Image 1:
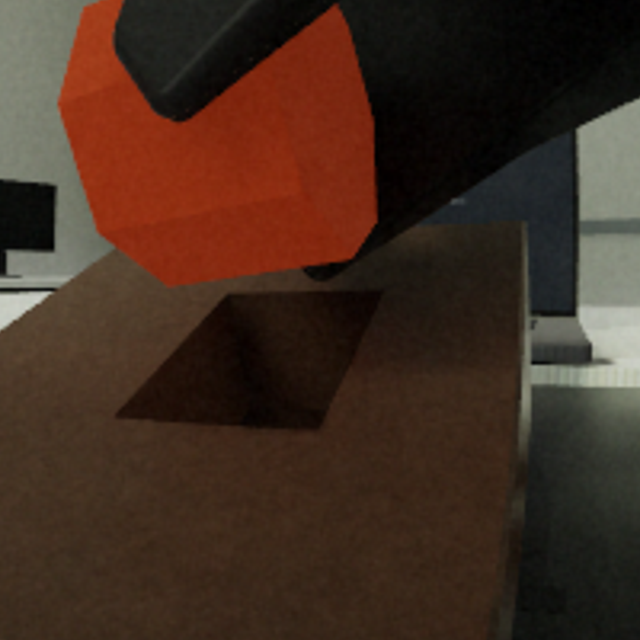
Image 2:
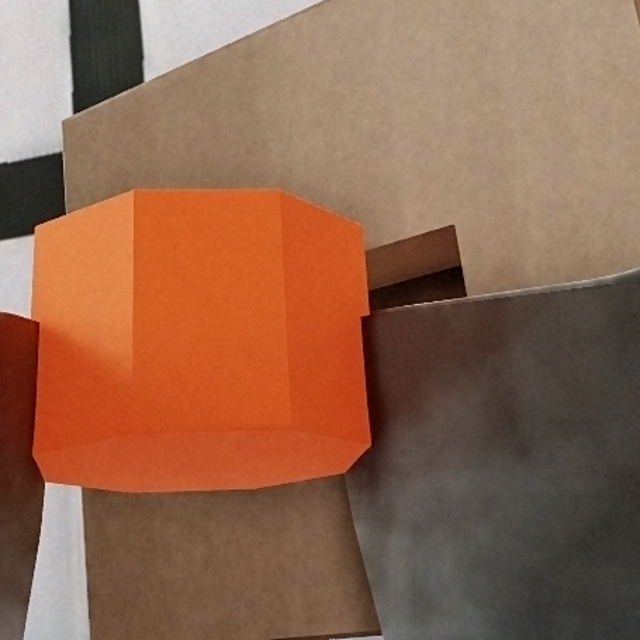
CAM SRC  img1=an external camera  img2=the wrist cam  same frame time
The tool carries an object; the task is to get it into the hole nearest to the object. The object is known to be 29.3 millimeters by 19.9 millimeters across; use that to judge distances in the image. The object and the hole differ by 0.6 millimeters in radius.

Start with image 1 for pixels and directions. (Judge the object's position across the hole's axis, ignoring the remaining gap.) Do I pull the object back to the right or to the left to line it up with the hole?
left

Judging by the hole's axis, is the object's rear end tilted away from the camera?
yes

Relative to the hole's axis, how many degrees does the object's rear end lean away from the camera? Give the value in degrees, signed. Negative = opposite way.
4

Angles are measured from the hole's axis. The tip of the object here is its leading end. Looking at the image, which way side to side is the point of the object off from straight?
Right

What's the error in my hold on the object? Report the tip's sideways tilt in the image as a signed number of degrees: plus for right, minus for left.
5°
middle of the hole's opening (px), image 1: [263, 347]
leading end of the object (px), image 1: [275, 253]
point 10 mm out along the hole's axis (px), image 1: [247, 262]
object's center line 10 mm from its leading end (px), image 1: [249, 160]
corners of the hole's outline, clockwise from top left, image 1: [227, 293], [385, 289], [318, 430], [112, 417]
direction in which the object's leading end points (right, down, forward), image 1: [0.27, 0.93, 0.24]
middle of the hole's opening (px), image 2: [350, 355]
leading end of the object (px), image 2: [298, 376]
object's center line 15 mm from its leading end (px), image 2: [197, 350]
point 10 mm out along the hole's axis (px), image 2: [291, 350]
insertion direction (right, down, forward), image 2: [0.63, 0.21, 0.75]
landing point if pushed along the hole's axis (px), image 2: [361, 380]
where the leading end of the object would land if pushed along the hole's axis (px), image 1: [290, 344]

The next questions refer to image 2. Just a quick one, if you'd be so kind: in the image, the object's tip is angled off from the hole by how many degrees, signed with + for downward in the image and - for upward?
+7°
